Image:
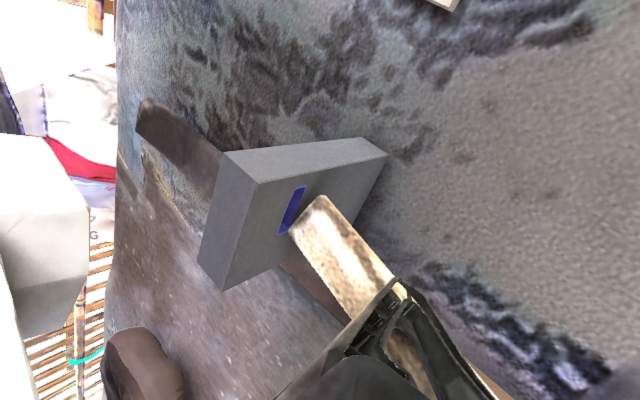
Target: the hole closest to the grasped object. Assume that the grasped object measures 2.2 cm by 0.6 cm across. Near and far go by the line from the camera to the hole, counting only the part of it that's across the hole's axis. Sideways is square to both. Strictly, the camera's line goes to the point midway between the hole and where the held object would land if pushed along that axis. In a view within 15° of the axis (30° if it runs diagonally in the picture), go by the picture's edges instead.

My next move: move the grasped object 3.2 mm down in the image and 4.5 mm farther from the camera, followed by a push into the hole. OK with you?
Not yet. That move goes the wrong way. Tilt the grasped object's back end 10° up in the image, pivoting on its leading end. Roll it 18° counterclockwise, as seen from its back end. Shift the grasped object 3.2 mm down in the image and 4.5 mm closer to the camera. Then guide it straight in.
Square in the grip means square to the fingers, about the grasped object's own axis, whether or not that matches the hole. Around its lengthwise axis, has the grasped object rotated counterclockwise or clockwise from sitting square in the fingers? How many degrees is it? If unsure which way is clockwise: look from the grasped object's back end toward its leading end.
7° clockwise
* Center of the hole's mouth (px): (290, 211)
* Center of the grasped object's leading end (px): (305, 213)
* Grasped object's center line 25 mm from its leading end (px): (342, 260)
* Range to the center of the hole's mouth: 13.6 cm
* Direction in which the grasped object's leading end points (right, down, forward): [-0.58, -0.70, 0.42]
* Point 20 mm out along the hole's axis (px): (325, 242)
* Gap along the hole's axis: 3.6 mm
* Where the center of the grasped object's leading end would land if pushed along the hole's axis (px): (299, 208)
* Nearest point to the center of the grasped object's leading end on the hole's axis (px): (296, 216)
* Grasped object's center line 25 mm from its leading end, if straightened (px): (350, 252)
